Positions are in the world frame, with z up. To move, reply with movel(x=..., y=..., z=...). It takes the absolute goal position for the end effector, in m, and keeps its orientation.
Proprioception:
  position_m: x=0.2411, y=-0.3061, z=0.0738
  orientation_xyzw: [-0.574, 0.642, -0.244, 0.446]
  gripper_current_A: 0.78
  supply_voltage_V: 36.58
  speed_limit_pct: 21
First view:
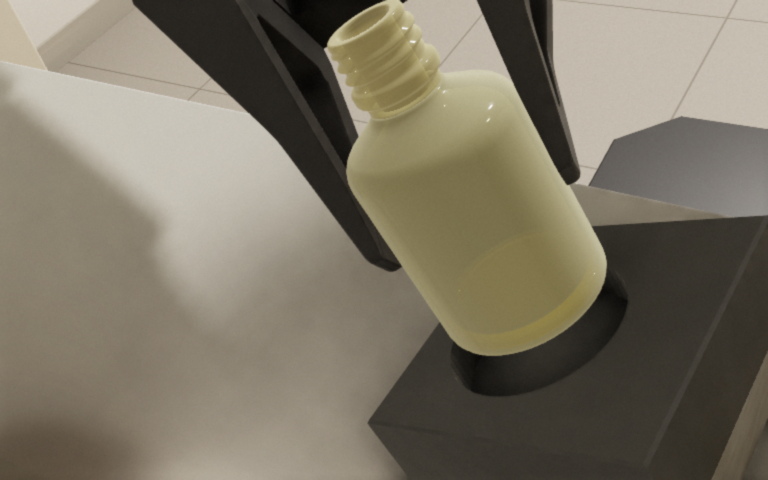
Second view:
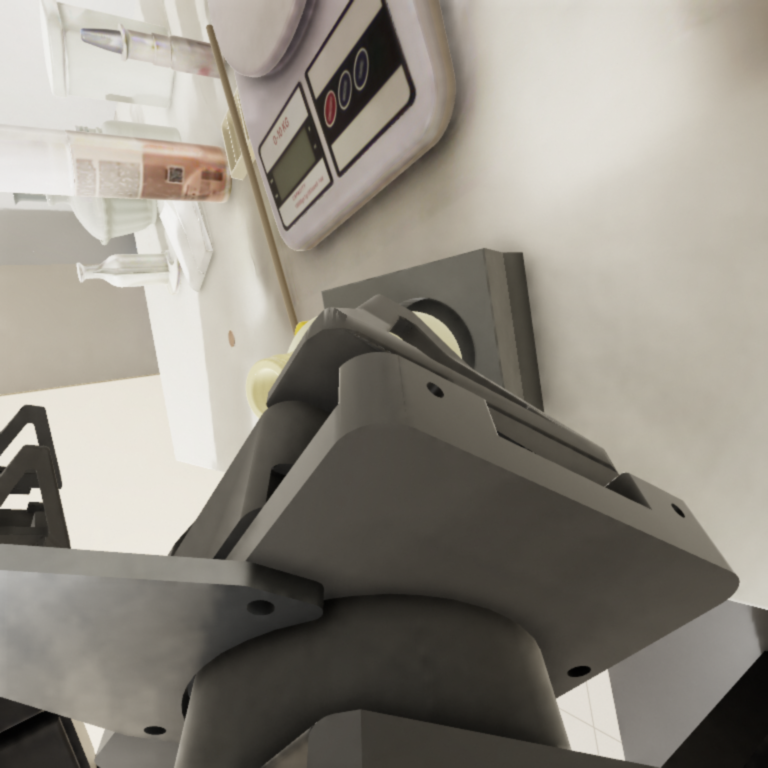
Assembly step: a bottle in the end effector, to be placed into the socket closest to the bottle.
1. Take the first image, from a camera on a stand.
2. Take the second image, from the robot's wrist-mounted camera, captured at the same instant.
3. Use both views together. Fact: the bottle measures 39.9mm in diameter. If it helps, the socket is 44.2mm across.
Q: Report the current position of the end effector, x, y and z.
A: x=0.2411, y=-0.3061, z=0.0738
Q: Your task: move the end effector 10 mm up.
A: movel(x=0.2411, y=-0.3061, z=0.0838)
